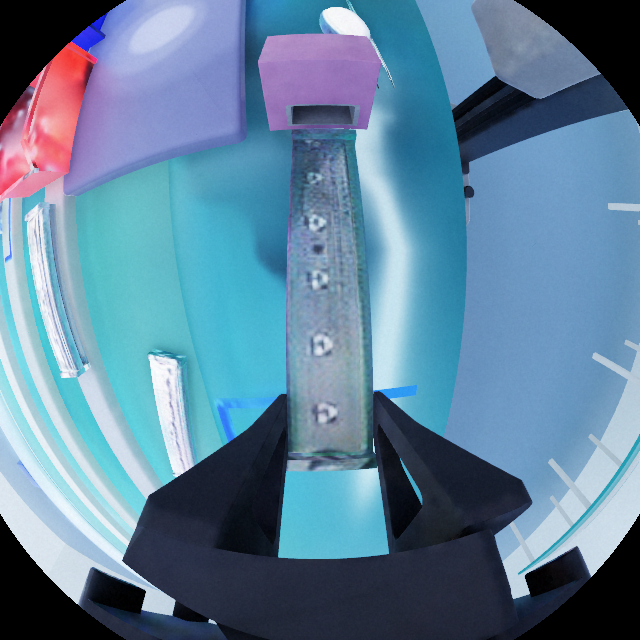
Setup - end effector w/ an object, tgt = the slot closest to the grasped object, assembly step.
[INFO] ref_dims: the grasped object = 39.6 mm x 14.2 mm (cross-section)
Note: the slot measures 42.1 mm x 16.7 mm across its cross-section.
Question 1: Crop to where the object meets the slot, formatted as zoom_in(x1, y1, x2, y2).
zoom_in(150, 20, 500, 370)
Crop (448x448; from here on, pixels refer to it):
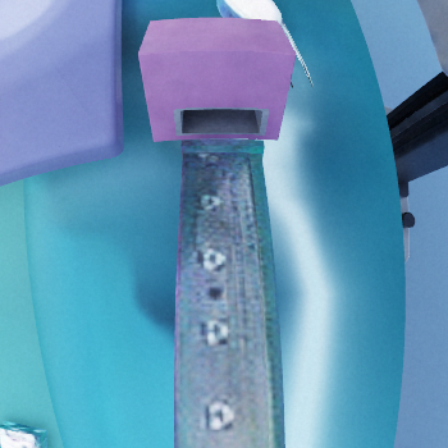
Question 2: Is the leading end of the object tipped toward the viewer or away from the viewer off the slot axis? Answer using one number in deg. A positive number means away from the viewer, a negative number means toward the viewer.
0
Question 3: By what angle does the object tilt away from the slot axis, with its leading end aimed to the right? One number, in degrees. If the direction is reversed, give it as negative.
1
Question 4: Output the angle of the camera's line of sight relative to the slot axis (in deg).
35
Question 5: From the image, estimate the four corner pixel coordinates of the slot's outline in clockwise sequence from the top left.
[180, 110], [262, 110], [259, 133], [182, 133]
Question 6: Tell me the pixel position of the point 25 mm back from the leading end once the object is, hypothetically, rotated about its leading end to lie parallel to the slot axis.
[224, 181]
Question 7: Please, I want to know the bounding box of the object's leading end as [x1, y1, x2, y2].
[181, 138, 263, 159]
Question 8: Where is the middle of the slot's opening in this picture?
[221, 121]
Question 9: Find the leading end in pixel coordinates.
[222, 148]
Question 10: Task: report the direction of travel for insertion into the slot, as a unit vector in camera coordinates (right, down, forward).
[-0.04, -0.99, 0.16]
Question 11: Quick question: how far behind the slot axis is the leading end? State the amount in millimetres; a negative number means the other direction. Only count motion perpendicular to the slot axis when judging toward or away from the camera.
2.8
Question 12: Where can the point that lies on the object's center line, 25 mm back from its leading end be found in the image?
[223, 181]
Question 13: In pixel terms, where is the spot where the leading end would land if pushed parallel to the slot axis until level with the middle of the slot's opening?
[220, 125]
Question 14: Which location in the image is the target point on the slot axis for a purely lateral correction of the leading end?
[223, 144]
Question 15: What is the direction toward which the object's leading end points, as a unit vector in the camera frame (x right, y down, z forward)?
[-0.01, -0.99, 0.16]
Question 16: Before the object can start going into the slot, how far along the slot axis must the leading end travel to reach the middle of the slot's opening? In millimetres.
21.1 mm
